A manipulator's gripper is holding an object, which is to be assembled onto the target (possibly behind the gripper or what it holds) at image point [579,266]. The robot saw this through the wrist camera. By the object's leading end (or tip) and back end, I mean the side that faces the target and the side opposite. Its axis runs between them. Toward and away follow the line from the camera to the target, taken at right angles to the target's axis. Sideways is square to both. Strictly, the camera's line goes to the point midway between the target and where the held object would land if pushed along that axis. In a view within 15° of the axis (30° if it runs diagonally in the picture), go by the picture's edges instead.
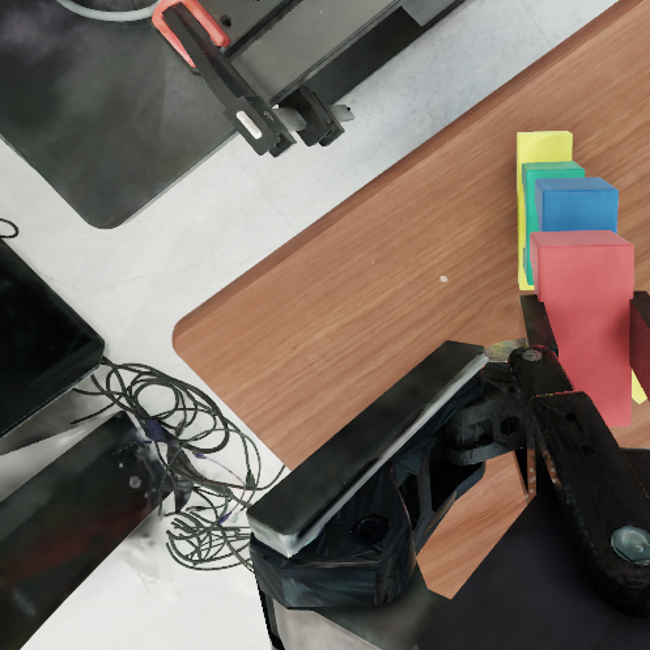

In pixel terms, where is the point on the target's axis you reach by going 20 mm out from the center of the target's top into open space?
[589, 285]
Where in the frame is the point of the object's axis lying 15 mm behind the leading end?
[577, 324]
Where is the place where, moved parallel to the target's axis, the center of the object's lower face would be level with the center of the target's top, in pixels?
[564, 295]
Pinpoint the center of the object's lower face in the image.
[570, 310]
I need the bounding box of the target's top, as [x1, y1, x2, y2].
[541, 189, 620, 337]
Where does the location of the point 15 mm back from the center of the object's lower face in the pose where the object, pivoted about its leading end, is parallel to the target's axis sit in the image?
[578, 329]
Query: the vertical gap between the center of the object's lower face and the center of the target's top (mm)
14
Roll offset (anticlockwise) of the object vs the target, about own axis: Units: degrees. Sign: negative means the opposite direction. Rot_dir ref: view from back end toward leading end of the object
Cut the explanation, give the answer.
0
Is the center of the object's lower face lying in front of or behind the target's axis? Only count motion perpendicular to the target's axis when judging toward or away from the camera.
Behind
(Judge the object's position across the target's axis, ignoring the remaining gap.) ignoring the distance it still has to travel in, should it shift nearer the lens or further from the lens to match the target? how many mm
nearer the lens, 9 mm
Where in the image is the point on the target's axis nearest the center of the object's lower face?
[586, 279]
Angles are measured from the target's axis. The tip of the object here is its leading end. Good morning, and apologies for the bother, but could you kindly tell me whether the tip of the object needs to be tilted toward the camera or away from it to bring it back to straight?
Toward
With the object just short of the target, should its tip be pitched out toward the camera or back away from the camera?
Out toward the camera
